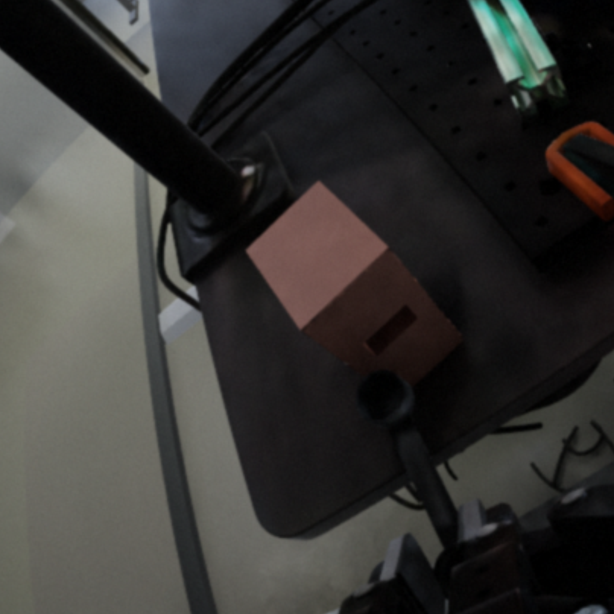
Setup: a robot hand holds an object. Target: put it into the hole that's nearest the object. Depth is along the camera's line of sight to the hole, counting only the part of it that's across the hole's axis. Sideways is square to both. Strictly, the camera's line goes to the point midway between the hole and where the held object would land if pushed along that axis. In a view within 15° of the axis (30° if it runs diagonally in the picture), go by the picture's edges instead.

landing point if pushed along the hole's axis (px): (362, 363)
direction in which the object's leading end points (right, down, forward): [-0.38, -0.75, 0.54]
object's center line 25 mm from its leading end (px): (403, 437)

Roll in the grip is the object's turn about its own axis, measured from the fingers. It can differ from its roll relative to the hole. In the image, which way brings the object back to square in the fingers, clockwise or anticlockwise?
clockwise

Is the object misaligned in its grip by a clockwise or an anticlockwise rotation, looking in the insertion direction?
Anticlockwise
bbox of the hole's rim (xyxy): [362, 304, 418, 356]
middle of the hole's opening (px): (390, 331)

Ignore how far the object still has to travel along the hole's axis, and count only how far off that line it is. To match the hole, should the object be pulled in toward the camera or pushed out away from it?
Pulled in

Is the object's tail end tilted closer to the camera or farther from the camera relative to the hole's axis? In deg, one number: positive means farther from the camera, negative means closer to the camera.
+4.1

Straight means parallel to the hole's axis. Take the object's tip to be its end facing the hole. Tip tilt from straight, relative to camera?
4.1° toward the camera.
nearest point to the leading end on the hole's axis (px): (403, 345)

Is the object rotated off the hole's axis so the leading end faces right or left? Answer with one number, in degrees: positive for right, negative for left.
+10.5

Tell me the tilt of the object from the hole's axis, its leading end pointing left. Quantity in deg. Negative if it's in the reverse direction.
-10.5

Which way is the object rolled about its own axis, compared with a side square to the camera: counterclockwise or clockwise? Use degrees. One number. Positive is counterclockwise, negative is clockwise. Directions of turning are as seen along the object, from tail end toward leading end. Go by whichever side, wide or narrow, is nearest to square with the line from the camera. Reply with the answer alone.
+16.7
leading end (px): (374, 377)
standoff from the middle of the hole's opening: 8 mm
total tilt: 11.3°
